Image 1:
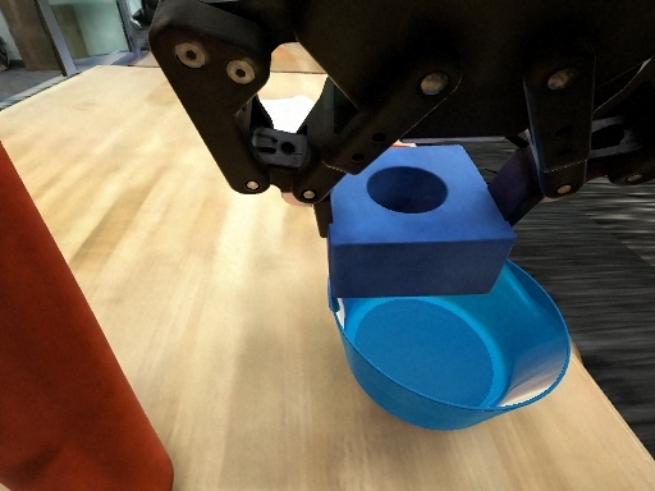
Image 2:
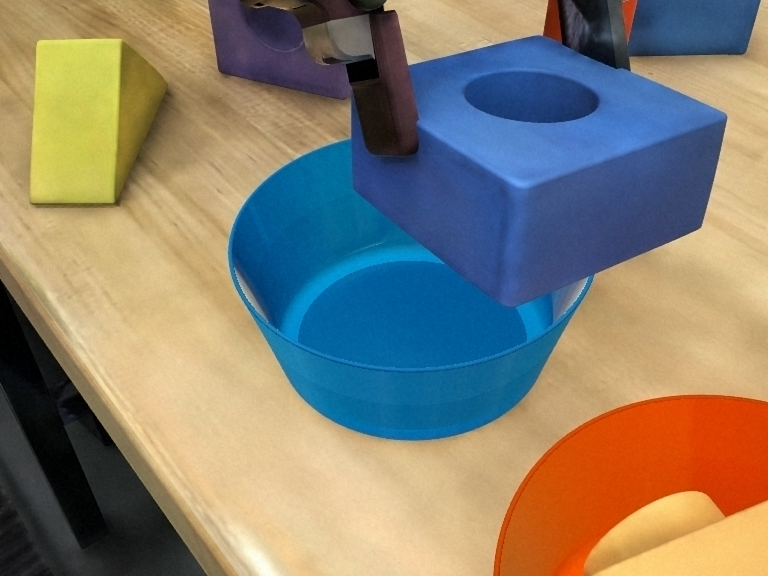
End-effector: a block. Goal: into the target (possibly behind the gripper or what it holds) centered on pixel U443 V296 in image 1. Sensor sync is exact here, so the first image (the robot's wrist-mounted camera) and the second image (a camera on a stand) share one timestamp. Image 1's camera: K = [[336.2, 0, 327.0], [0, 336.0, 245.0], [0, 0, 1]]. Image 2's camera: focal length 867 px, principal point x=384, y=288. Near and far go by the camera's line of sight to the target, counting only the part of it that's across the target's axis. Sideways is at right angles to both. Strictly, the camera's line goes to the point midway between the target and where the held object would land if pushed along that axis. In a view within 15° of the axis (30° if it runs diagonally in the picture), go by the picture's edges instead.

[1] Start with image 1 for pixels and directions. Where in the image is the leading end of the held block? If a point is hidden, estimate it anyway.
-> x=396, y=242

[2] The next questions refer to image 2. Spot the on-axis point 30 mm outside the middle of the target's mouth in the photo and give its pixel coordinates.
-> x=412, y=157

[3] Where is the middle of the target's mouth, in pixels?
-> x=411, y=234

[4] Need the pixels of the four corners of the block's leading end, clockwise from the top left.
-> x=348, y=192, x=532, y=134, x=706, y=228, x=506, y=315

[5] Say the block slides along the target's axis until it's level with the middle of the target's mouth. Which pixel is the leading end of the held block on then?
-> x=517, y=249

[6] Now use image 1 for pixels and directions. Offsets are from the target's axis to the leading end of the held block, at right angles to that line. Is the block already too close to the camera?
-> No

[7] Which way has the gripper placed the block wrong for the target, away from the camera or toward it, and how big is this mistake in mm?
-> Away from the camera, 13.7 mm.

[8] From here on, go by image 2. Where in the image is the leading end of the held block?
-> x=521, y=210

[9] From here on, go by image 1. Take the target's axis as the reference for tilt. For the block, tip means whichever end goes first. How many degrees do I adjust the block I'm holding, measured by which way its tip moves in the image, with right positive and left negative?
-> -2°

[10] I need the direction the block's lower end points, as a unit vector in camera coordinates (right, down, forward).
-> [0.03, 0.72, 0.70]

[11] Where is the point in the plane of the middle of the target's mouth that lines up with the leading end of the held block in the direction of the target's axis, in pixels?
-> x=391, y=263

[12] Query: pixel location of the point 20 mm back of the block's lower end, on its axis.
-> x=400, y=214

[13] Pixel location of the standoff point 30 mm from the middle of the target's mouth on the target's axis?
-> x=460, y=253

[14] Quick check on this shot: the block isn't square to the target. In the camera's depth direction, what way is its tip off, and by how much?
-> Away from the camera, 7°

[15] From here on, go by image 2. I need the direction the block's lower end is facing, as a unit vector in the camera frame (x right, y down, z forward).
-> [0.00, 0.81, 0.58]

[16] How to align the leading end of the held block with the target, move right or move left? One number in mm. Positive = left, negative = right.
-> 34.2

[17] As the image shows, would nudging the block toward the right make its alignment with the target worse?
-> Yes

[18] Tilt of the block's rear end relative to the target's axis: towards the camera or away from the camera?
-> away

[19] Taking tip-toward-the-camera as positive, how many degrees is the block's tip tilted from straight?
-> 8 degrees

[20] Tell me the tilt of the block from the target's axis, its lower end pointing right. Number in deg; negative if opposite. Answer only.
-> 0
